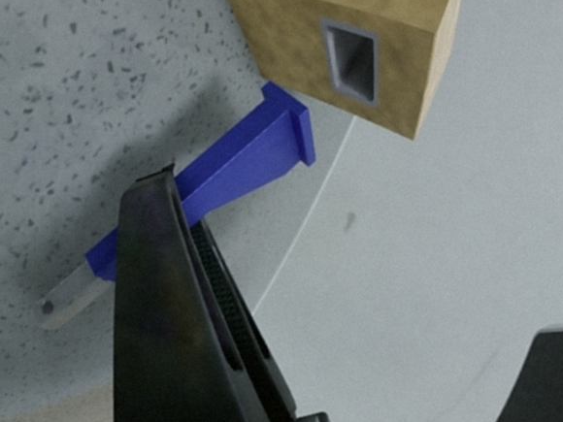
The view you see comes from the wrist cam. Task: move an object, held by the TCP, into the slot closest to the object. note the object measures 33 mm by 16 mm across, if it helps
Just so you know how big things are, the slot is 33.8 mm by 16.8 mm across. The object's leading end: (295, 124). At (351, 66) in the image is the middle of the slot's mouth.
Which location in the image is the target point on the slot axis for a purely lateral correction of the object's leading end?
(311, 131)
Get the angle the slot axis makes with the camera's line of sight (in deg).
55.8
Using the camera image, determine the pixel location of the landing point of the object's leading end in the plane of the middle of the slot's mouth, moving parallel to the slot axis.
(336, 62)
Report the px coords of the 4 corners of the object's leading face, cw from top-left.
(269, 79), (309, 108), (317, 162), (286, 136)
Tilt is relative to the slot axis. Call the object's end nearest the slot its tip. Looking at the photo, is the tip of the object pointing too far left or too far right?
It's pointing too far right.
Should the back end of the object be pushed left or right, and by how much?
Right, 13.2°
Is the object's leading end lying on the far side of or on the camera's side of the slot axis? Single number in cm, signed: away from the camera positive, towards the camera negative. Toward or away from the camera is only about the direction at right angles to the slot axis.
0.3
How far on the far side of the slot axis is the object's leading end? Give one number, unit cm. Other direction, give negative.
0.3
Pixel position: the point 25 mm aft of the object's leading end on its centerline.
(238, 176)
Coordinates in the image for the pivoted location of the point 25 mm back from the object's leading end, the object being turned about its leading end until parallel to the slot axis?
(252, 188)
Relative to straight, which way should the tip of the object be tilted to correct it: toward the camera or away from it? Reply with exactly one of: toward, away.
away
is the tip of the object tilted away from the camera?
no
